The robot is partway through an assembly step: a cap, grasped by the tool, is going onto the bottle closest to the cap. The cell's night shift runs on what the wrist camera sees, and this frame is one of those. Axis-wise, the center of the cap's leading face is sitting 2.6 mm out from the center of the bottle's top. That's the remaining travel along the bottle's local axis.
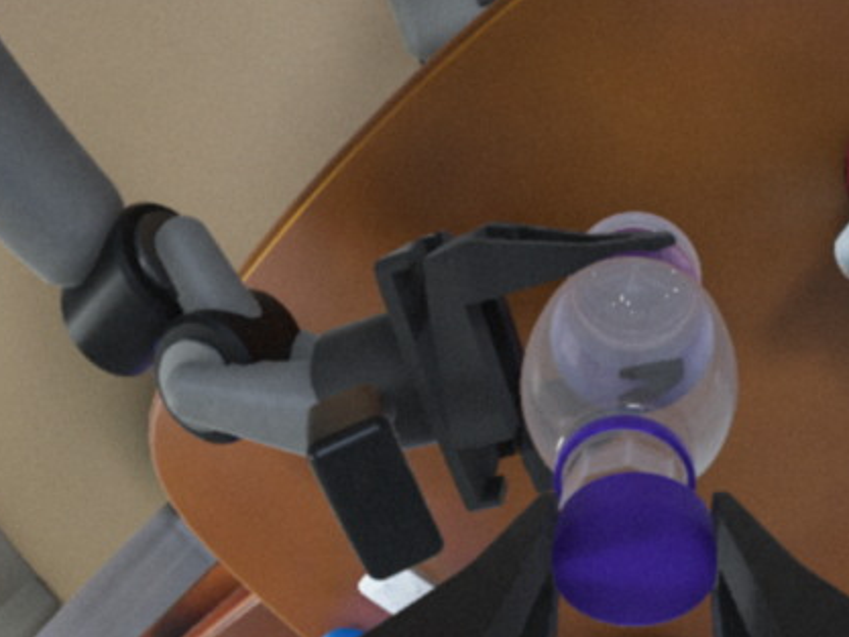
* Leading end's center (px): (634, 534)
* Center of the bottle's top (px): (623, 514)
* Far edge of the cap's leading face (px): (631, 587)
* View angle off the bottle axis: 35 degrees
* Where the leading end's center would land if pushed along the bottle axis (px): (634, 526)
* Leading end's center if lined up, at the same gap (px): (622, 522)
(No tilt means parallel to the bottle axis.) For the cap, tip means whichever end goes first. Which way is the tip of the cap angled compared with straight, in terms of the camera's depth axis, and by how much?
Toward the camera, 4°
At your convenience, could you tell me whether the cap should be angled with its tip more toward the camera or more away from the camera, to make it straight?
Away
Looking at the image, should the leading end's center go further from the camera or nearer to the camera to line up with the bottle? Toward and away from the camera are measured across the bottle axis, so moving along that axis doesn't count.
Nearer
